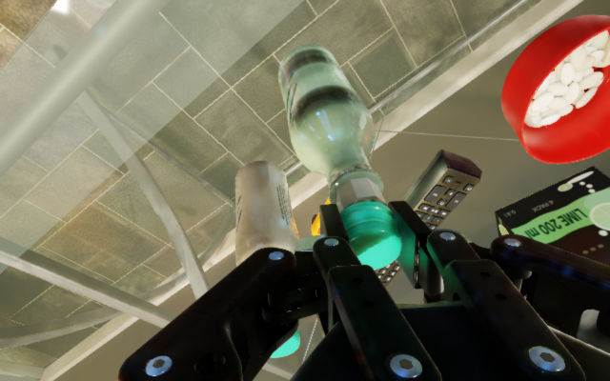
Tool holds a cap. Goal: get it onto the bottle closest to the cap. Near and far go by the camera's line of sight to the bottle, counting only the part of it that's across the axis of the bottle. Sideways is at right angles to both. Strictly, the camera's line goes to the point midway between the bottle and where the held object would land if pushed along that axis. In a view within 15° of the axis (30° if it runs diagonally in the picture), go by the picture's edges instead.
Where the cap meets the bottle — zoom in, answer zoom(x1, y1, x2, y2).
zoom(310, 180, 410, 280)
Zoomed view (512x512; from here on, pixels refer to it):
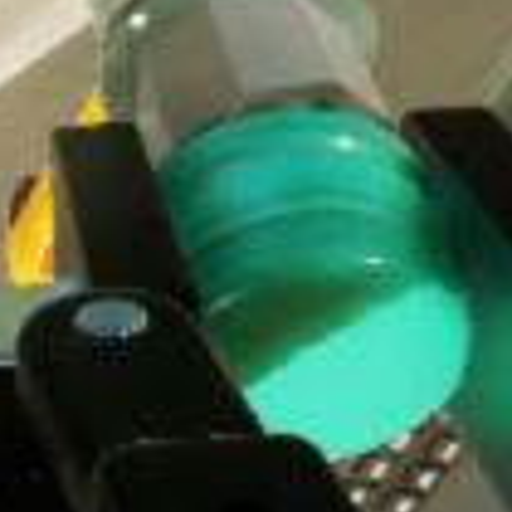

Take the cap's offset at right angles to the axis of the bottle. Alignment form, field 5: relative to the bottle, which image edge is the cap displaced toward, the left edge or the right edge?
Left edge

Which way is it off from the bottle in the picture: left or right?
Left

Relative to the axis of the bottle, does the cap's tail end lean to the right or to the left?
left

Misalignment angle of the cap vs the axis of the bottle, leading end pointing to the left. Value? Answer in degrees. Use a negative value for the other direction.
-6

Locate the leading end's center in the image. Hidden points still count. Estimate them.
[277, 219]

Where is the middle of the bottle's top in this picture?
[281, 171]

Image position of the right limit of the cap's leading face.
[427, 174]

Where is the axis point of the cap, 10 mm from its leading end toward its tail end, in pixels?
[299, 308]

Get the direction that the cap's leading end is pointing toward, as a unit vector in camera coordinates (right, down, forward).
[-0.06, -0.65, 0.76]

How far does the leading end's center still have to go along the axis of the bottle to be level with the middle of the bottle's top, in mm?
5.1 mm

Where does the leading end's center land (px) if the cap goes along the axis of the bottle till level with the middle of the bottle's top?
[261, 178]
